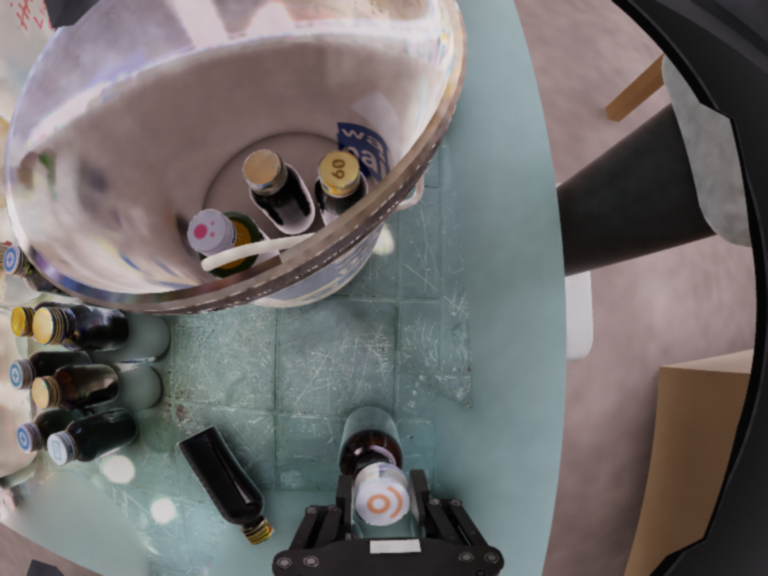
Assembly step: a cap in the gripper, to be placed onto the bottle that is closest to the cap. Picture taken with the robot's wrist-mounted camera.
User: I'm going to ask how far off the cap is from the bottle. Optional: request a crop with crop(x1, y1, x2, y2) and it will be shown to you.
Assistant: crop(340, 440, 440, 540)
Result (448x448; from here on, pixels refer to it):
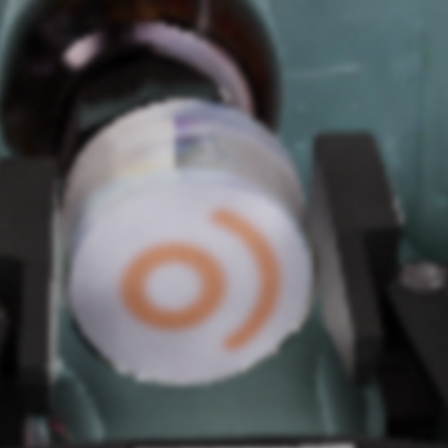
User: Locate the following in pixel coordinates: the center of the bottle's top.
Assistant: (156, 187)
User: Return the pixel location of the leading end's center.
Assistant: (180, 211)
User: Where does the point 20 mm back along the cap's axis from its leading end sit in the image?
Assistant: (189, 281)
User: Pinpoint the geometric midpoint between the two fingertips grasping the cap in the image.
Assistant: (183, 197)
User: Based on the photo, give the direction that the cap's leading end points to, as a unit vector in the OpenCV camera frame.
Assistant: [-0.06, 0.11, 0.99]
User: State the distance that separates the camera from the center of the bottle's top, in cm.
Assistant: 22.8 cm
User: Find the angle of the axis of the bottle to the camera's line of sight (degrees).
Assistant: 24°
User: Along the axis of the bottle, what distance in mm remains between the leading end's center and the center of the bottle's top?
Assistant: 13 mm
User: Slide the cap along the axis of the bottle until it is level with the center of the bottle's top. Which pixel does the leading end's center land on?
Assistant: (175, 173)
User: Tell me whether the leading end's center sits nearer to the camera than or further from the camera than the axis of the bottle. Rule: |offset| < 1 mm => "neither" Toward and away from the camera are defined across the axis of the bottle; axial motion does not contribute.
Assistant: Nearer
